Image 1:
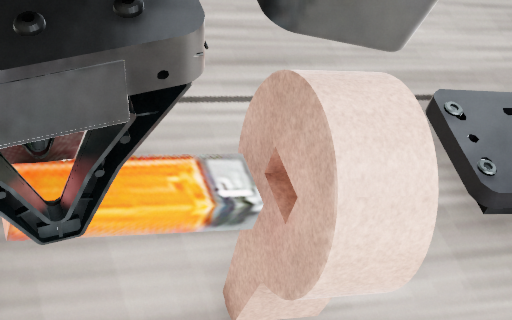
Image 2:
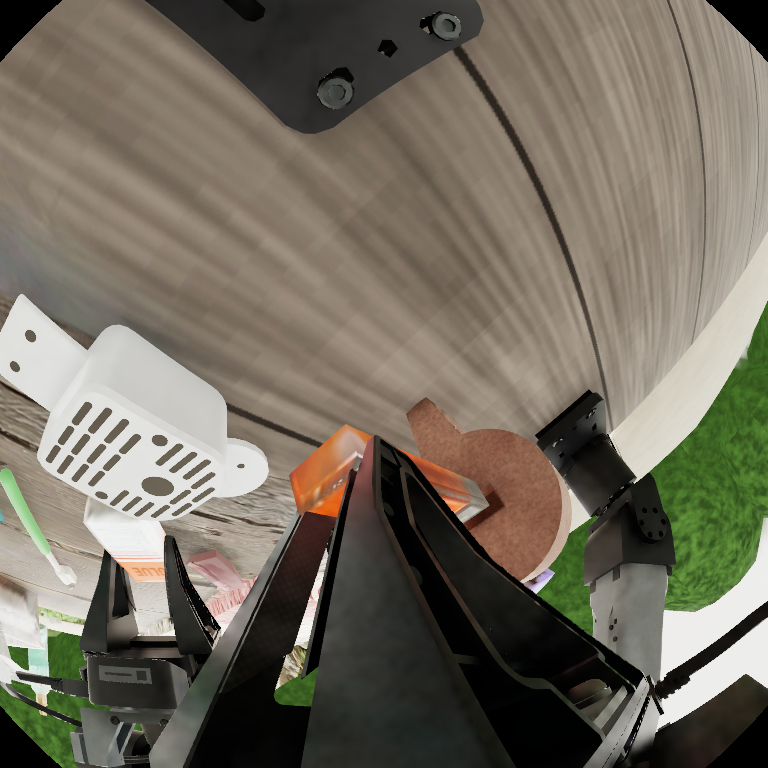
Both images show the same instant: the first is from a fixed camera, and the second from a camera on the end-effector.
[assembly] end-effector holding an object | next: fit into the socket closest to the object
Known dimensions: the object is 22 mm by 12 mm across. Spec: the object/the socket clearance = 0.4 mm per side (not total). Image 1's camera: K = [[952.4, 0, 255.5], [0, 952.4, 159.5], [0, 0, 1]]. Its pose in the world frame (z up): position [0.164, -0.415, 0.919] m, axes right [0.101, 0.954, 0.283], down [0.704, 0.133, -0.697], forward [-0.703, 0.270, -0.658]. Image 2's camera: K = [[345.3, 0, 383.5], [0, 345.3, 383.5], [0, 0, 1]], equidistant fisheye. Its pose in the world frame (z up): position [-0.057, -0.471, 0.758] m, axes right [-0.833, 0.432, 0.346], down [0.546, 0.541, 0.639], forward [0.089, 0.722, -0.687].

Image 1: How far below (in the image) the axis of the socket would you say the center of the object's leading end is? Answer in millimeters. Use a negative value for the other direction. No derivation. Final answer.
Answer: 1.6
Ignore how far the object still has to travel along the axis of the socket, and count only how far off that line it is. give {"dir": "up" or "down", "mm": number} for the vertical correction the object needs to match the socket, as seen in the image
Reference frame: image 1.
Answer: {"dir": "up", "mm": 1.6}
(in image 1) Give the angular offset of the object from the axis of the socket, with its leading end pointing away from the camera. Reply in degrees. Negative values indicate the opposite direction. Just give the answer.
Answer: 1
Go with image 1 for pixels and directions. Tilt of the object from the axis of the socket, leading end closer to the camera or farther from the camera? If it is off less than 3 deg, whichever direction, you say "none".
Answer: none
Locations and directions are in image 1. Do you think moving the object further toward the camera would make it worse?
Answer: Yes
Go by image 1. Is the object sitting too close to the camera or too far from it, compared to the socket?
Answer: Too close
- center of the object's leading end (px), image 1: [247, 190]
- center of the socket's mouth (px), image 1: [280, 184]
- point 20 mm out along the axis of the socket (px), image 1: [223, 186]
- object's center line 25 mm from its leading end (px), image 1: [174, 193]
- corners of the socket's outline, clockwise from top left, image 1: [275, 146], [297, 197], [285, 224], [264, 173]
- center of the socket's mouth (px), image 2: [476, 509]
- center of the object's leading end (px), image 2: [460, 508]
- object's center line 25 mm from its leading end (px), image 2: [431, 501]
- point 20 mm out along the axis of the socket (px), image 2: [457, 503]
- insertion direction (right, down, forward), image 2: [0.59, 0.42, 0.69]
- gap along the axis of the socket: 12.5 mm
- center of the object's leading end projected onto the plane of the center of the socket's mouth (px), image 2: [472, 511]
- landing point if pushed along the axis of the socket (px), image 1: [282, 189]
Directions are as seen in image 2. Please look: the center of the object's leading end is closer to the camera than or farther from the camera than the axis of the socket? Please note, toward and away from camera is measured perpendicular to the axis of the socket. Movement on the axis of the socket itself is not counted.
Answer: farther
